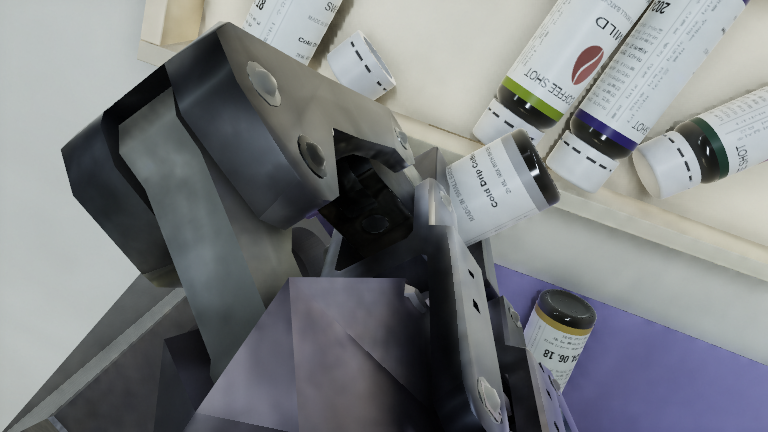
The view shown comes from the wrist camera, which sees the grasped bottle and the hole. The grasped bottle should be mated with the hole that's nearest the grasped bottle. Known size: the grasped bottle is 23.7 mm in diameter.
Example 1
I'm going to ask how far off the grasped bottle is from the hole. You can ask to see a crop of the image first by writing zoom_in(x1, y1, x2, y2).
zoom_in(230, 60, 580, 410)
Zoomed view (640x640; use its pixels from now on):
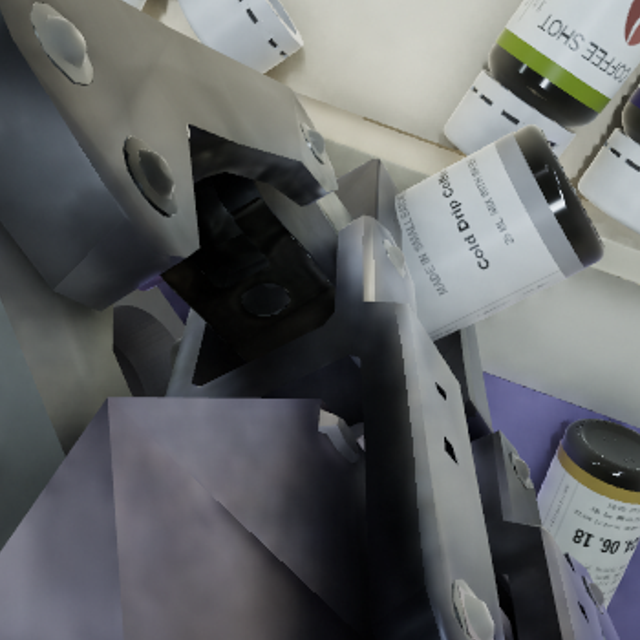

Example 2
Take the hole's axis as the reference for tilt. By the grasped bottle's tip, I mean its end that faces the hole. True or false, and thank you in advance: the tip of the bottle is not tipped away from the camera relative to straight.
True

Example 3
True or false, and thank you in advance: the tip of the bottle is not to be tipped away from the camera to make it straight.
False

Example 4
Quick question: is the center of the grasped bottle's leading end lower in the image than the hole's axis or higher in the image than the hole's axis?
lower
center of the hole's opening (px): (147, 367)
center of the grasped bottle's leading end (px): (198, 380)
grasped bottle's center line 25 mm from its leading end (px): (320, 318)
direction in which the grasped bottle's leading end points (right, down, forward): [-0.84, 0.45, 0.31]
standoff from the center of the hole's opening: 9 mm
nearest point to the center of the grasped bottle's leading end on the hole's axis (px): (182, 349)
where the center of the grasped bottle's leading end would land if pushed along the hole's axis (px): (162, 399)
